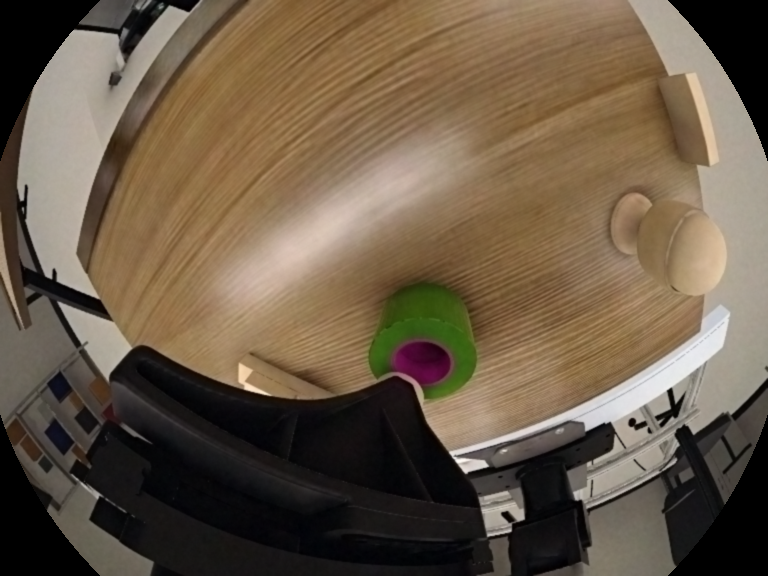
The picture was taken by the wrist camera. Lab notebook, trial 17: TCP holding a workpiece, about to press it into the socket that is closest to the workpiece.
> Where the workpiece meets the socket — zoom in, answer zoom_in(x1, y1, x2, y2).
zoom_in(320, 330, 470, 480)
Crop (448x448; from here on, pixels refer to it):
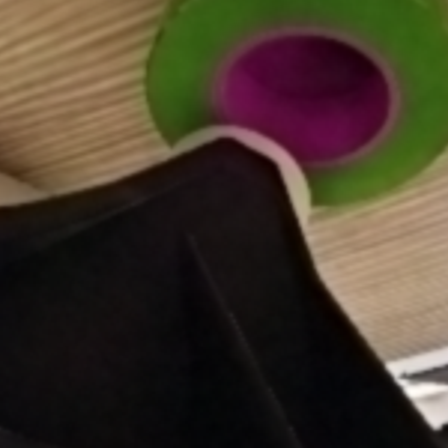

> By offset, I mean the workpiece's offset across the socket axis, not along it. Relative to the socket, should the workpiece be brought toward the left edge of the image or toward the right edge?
It should be brought toward the right edge.

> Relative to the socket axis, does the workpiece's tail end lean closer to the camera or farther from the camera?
closer

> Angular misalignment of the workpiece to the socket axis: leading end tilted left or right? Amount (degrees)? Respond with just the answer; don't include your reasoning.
right, 11°

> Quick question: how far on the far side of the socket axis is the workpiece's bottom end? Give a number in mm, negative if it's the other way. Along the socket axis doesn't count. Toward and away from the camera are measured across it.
18

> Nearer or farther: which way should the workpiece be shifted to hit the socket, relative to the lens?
Nearer

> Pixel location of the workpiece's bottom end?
(235, 193)

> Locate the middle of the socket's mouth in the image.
(305, 102)

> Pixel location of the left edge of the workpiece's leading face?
(162, 177)

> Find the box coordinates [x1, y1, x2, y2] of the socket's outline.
[221, 35, 389, 161]

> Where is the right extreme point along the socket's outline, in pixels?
(390, 108)

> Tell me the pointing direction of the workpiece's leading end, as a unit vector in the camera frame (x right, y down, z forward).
[0.32, -0.16, 0.93]

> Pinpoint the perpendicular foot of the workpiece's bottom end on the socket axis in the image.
(304, 130)

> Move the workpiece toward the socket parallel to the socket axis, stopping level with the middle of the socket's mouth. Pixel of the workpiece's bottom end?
(239, 165)

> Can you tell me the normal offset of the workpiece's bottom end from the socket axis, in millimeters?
21 mm
